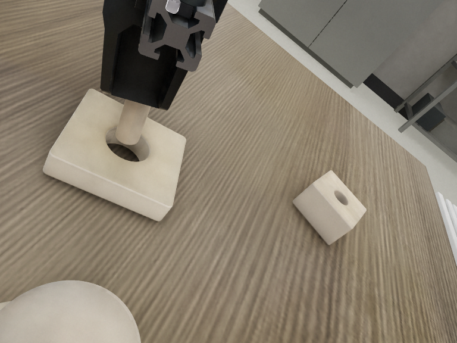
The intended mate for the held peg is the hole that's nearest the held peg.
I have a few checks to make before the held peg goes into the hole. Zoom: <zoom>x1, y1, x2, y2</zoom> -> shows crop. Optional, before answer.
<zoom>90, 80, 190, 180</zoom>
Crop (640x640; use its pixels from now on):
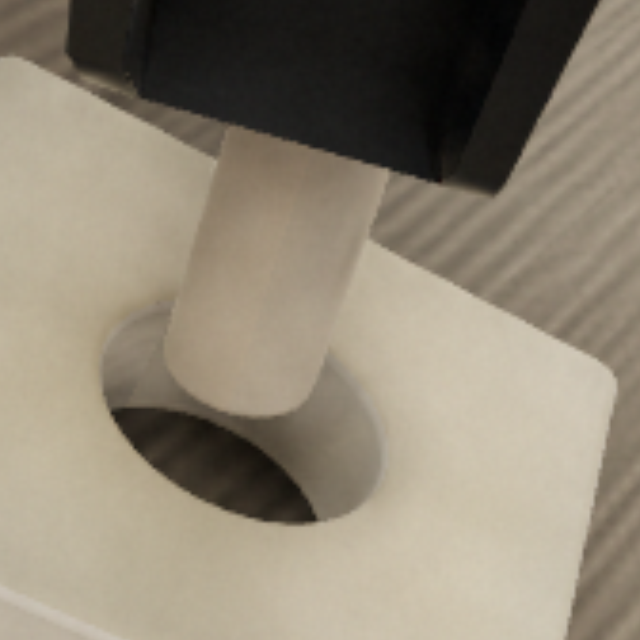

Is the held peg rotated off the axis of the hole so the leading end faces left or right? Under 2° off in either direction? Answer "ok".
right

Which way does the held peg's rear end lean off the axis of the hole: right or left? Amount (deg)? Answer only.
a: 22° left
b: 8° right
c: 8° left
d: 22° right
c

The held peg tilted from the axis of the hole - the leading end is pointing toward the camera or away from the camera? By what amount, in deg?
1° away

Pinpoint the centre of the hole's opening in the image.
(250,406)

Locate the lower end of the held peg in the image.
(237,370)

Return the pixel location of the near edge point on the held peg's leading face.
(212,414)

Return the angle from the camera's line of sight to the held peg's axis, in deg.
49

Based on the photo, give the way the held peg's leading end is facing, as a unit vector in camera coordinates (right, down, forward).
[-0.41, 0.66, 0.62]

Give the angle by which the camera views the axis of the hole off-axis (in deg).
49

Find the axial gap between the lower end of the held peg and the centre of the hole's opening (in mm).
2

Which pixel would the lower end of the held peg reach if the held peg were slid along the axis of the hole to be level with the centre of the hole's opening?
(225,392)
